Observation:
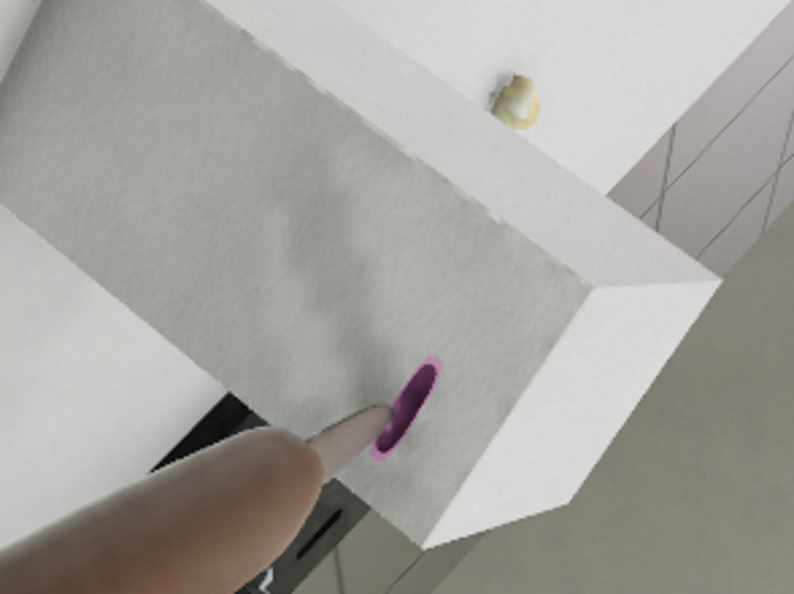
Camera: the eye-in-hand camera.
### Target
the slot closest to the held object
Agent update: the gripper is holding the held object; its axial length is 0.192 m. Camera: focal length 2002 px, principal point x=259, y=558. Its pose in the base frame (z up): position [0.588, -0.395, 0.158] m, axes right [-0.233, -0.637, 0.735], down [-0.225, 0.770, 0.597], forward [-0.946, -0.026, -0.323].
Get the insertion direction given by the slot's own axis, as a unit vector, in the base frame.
[-0.90, -0.44, 0.00]
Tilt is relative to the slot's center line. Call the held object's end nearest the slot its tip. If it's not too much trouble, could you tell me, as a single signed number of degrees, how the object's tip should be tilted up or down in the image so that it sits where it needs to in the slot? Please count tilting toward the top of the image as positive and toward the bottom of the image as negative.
-7°
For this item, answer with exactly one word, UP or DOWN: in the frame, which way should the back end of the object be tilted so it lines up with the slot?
UP
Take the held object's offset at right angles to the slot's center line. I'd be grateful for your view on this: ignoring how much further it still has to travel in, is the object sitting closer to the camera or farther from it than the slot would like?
farther
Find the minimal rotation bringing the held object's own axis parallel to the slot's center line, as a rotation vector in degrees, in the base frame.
[-4, 9, 0]
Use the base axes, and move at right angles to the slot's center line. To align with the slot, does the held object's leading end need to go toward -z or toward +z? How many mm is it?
+z, 1.2 mm
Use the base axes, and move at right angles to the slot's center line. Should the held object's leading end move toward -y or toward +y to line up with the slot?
-y
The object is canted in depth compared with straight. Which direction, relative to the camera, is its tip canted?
Away from the camera
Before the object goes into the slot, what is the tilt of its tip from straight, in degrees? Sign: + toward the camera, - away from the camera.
-7°
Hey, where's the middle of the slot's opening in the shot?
x=405, y=408
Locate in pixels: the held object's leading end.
x=389, y=418
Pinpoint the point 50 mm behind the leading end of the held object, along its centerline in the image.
x=250, y=502
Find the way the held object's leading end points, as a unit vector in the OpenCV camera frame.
[0.35, -0.24, 0.90]
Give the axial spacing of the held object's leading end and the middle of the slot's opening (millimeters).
0.1 mm
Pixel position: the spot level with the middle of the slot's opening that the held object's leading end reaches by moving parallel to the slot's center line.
x=389, y=418
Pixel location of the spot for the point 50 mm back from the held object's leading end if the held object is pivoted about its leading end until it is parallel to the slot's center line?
x=186, y=455
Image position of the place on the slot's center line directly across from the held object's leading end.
x=405, y=408
